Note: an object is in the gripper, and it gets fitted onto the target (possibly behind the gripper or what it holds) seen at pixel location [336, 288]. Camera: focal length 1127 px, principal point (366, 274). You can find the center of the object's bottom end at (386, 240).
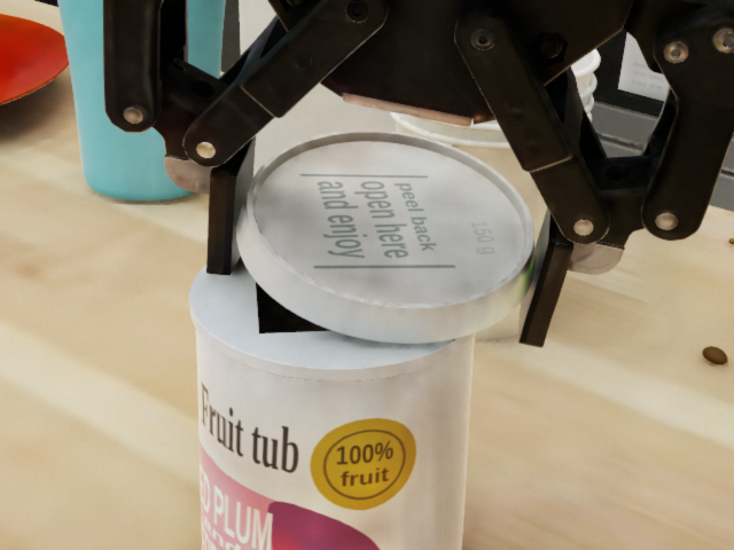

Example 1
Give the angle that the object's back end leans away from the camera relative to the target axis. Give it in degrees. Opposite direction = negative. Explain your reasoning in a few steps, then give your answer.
If it were straight, the object would be seen about 65° from end-on
It's seen about 52° from end-on
Its back end leans 65 - 52 = 13° nearer to the camera, so its leading end points further from the camera
So: -13
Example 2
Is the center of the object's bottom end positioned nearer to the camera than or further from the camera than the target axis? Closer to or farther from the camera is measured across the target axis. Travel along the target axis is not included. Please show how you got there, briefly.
Leading end at (386, 240), target at (336, 288)
Gap along the axis ≈ 9.6 mm
Pushed straight on, it lands at (385, 272)
Its miss has a component of 17.8 px further from the camera
Scale that way ≈ 1.75 px/mm
Offset = 17.8 / 1.75 = 10.2 mm
So: further
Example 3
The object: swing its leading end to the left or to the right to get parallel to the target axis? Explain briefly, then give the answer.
Leading end at (386, 240)
10 mm back along its center line: (391, 210)
If it were straight, that would be at (388, 205)
The difference has a component of 3.7 px to the right
At about 3.86 px/mm, that's 3.7 / 3.86 = 1.0 mm
Its back end leans asin(1.0 / 10) = 6° that way, so its leading end points to the left
So: right
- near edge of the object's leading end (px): (382, 343)
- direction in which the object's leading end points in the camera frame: [-0.12, 0.76, 0.64]
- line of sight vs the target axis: 62 degrees
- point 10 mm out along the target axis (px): (337, 254)
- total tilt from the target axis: 14 degrees
